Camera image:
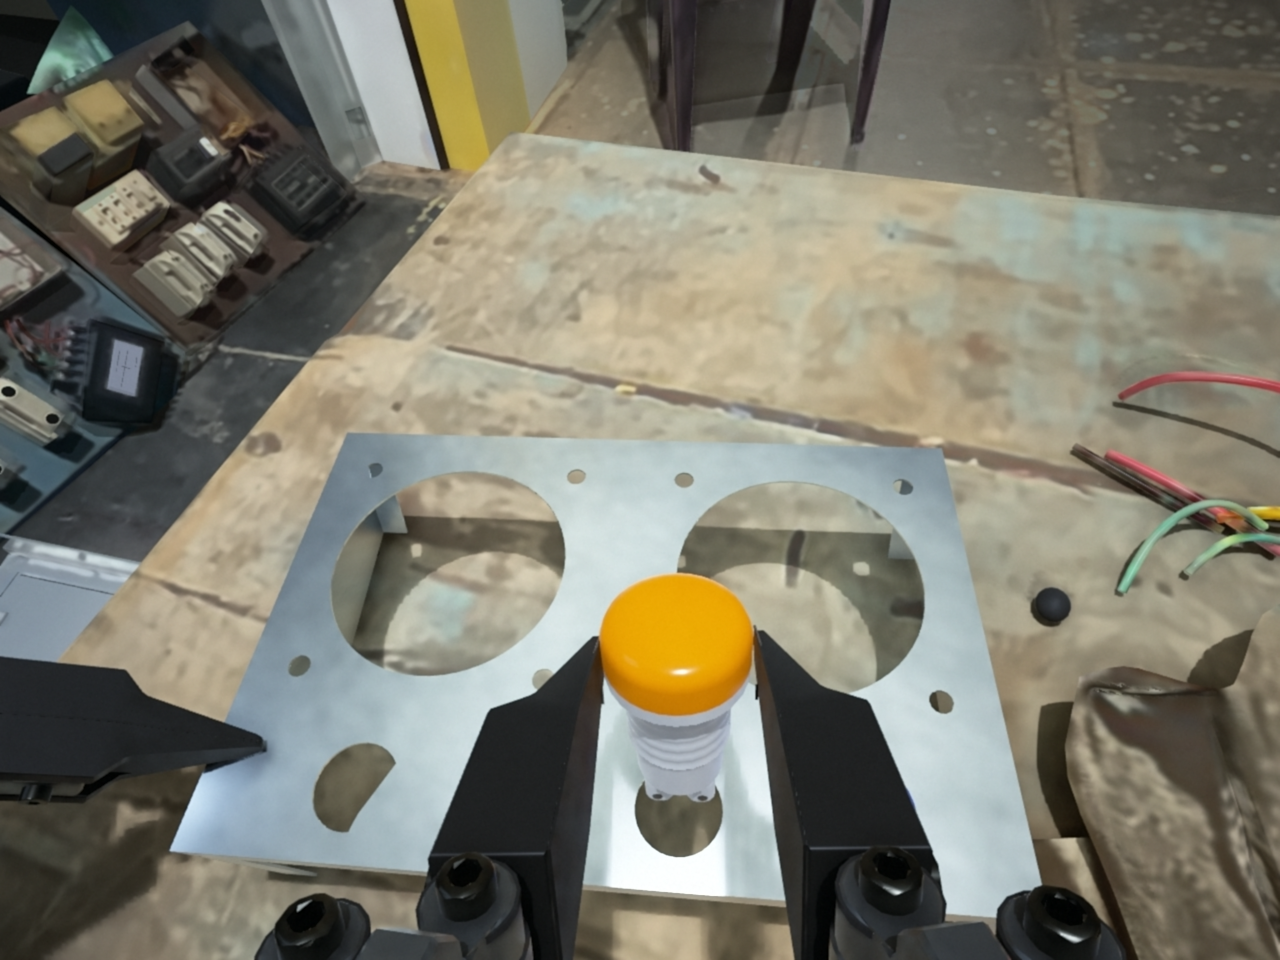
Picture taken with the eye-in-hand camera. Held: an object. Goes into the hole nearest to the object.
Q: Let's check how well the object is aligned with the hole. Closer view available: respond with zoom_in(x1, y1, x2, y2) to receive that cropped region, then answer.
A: zoom_in(520, 550, 870, 900)
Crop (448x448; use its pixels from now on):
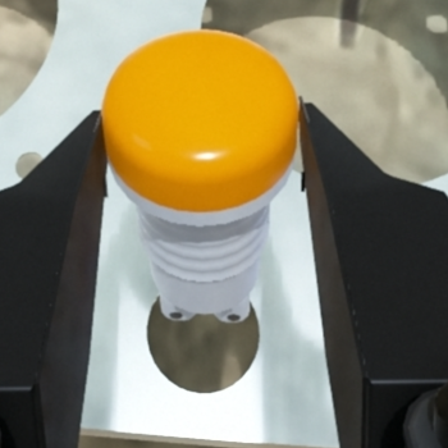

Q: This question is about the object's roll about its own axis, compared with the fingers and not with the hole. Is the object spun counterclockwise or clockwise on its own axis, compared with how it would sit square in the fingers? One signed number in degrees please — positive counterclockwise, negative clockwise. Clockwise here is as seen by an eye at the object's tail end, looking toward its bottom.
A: -3

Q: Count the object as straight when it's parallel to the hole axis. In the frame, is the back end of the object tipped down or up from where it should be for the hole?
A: up

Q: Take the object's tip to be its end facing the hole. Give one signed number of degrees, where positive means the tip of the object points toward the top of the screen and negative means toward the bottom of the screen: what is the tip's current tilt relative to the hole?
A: -17

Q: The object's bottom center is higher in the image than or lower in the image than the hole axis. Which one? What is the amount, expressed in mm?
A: higher, 0.2 mm

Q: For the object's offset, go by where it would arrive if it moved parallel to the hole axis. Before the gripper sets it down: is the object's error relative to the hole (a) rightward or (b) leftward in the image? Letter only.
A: a

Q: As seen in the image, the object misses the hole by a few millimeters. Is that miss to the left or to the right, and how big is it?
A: To the right, 0.7 mm

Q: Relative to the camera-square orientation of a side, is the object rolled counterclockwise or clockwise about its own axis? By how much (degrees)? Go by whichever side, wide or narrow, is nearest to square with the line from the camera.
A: clockwise, 3°

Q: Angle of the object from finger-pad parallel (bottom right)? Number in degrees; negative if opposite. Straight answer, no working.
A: 0

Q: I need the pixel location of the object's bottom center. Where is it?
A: (205, 293)

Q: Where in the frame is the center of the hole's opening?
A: (202, 331)

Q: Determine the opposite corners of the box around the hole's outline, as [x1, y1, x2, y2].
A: [146, 272, 259, 394]

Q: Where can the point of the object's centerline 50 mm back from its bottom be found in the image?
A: (198, 85)

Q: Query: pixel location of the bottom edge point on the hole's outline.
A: (204, 394)

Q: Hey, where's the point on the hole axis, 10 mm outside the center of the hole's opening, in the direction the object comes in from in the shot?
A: (202, 318)

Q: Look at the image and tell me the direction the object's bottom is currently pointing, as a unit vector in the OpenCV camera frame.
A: [0.05, 0.81, 0.58]

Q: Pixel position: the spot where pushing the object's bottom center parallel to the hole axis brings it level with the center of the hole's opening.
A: (206, 330)
